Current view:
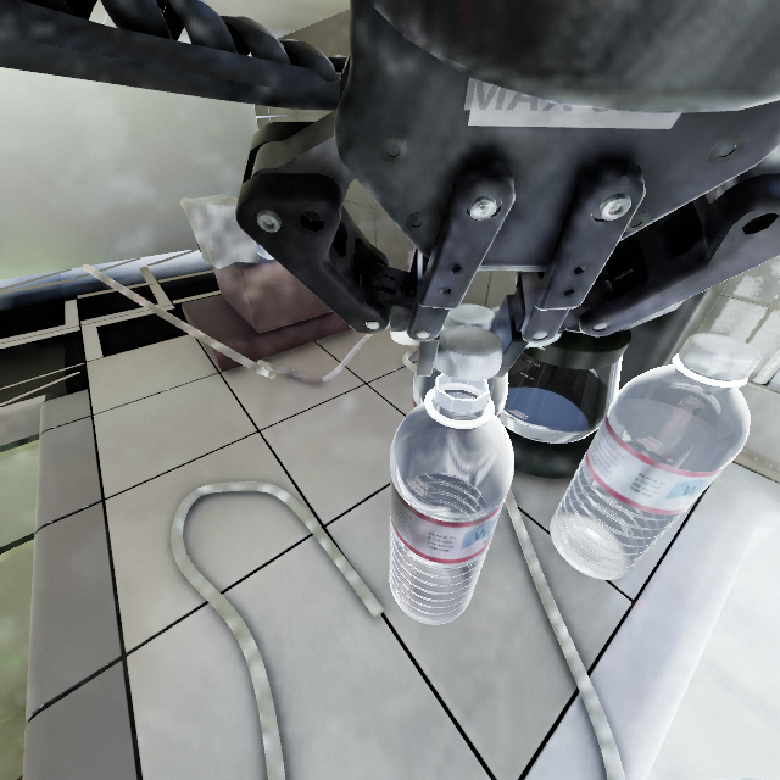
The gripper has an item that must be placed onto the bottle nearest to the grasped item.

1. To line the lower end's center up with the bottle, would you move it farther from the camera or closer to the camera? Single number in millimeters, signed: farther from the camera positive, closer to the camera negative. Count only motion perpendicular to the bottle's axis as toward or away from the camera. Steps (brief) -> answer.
Lower end at (465, 362), bottle at (462, 384)
Gap along the axis ≈ 7.1 mm
Pushed straight on, it lands at (463, 375)
Its miss has a component of 9.0 px farther from the camera
Scale that way ≈ 1.27 px/mm
Offset = 9.0 / 1.27 = 7.1 mm
Final answer: -7.1
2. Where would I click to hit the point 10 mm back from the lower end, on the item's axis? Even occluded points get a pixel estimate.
(468, 342)
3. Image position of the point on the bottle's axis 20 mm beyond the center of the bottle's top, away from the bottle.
(468, 344)
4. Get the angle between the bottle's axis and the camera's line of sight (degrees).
54 degrees
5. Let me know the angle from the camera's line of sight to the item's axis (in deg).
59 degrees
